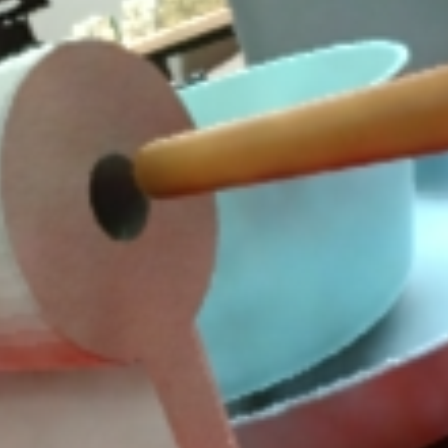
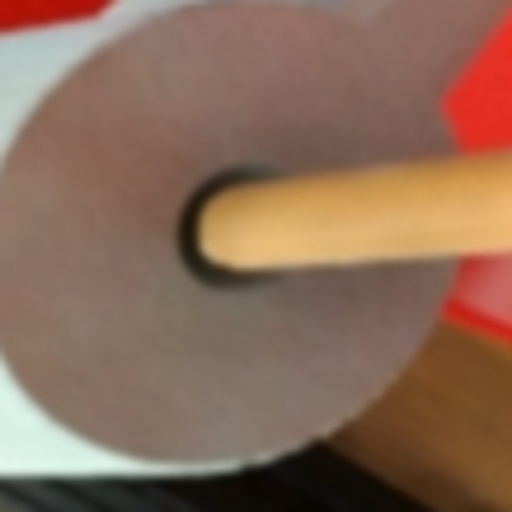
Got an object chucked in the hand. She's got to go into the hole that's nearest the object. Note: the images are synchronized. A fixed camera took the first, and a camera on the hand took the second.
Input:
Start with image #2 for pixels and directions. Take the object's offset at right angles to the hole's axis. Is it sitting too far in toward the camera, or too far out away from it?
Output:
Too far in toward the camera
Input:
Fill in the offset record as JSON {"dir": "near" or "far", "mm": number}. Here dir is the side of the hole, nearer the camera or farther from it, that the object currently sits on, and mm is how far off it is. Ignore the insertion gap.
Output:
{"dir": "near", "mm": 2}
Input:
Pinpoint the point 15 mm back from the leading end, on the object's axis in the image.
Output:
(389, 211)
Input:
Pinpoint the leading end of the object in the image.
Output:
(235, 226)
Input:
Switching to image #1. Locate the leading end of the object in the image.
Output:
(147, 173)
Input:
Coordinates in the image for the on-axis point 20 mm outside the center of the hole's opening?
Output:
(331, 152)
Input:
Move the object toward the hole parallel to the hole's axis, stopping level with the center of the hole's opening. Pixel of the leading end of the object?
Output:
(125, 178)
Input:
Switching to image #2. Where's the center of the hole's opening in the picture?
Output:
(246, 228)
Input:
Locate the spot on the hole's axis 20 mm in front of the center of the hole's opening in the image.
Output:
(447, 210)
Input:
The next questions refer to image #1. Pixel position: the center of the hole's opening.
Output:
(119, 197)
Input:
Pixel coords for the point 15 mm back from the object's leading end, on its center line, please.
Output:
(304, 140)
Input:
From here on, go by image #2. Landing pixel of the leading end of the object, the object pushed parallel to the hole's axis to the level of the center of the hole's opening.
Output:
(212, 228)
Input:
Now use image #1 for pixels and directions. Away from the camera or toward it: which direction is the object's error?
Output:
Away from the camera.
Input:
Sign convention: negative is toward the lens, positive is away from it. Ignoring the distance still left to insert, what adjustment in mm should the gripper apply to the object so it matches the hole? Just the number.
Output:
-1
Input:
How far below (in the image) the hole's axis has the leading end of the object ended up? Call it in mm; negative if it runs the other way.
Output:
-2
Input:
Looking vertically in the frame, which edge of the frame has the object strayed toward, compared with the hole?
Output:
The top edge
